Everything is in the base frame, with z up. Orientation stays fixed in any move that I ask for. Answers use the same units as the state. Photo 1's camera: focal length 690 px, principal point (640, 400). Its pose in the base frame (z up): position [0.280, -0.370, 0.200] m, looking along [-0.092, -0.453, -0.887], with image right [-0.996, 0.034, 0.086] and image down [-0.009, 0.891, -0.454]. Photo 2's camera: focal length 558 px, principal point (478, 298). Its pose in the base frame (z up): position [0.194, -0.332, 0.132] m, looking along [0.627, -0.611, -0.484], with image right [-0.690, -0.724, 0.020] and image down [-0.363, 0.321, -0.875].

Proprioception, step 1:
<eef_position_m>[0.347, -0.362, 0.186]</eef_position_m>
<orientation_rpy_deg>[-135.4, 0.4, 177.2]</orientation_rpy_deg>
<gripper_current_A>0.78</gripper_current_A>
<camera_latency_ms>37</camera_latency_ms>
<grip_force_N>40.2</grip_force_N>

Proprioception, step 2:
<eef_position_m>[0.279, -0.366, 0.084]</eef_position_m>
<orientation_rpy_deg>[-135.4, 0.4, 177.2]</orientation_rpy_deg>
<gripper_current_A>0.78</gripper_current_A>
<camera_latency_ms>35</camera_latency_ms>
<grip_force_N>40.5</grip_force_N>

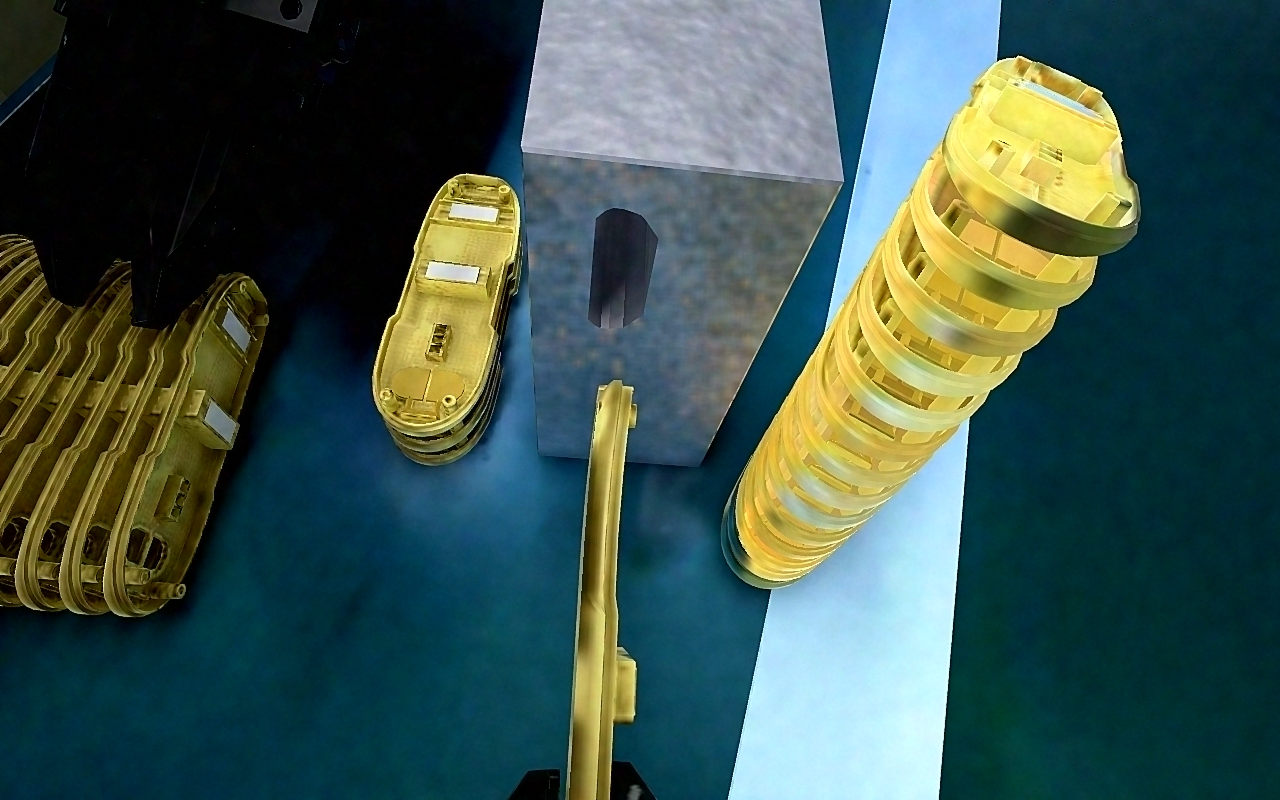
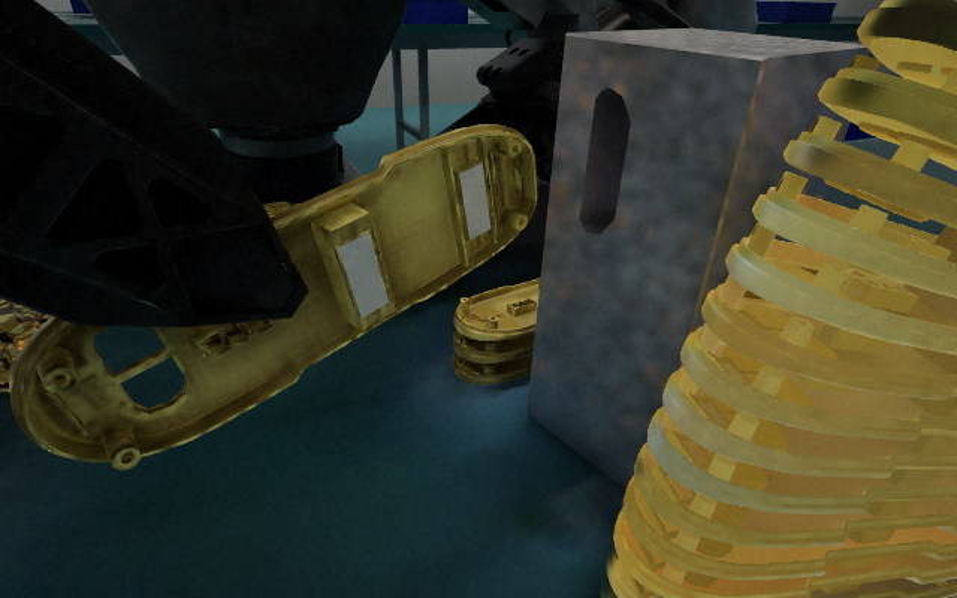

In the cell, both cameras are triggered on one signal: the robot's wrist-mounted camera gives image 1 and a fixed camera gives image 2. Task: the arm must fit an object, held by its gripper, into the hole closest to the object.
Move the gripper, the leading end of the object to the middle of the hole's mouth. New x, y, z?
[0.277, -0.392, 0.081]
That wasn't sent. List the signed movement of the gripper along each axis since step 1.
[-0.068, -0.004, -0.102]
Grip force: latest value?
40.5 N
